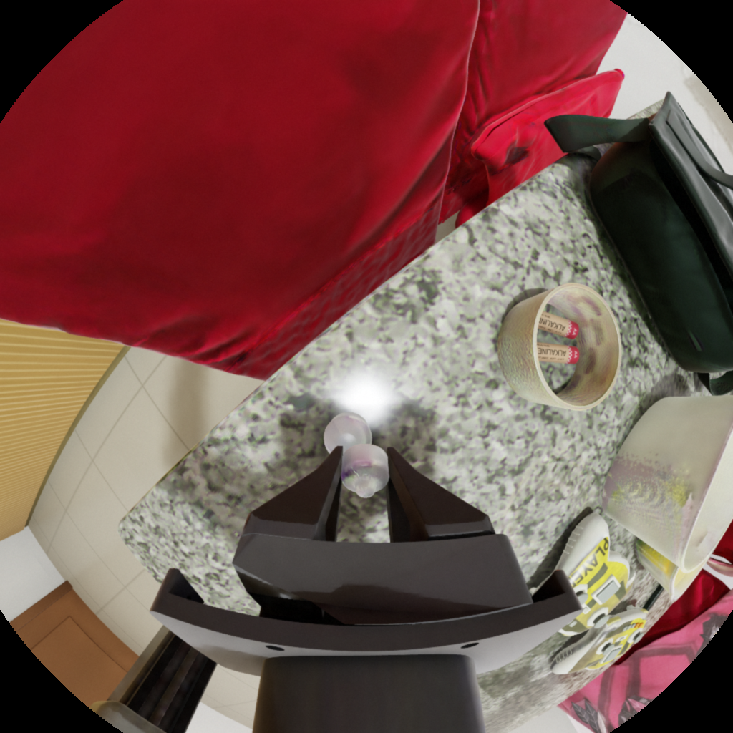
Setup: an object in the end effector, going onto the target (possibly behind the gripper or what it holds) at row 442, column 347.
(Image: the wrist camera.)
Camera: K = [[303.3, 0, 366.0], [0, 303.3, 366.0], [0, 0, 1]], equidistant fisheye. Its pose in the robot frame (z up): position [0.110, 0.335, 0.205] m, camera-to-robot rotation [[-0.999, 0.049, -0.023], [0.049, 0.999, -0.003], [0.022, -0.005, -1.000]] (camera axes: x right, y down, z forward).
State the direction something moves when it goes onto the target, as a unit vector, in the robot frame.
[0.00, 0.00, -1.00]
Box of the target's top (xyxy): [332, 428, 361, 456]
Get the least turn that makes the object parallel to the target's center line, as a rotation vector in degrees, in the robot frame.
[28, -1, 0]
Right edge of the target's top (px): [361, 442]
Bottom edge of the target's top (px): [347, 456]
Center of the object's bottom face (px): [364, 459]
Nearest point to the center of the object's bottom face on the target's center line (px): [344, 457]
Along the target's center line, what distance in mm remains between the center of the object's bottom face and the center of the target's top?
Can't tell exactly from nearly end-on: about 18 to 37 mm. A look from the side would help.
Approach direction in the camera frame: [-0.02, 0.00, 1.00]
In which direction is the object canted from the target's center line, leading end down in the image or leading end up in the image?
Up
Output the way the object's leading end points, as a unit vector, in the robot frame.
[-0.02, -0.46, -0.89]
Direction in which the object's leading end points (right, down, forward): [-0.02, -0.46, 0.89]
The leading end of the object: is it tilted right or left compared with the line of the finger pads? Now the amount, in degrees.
Left, 1°
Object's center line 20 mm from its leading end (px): [365, 491]
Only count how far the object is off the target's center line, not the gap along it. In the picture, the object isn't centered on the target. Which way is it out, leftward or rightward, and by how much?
Rightward, 9.8 mm
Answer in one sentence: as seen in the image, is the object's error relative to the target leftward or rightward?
Its error is rightward.
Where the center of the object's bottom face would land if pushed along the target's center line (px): [363, 444]
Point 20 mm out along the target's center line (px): [345, 451]
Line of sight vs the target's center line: 14°
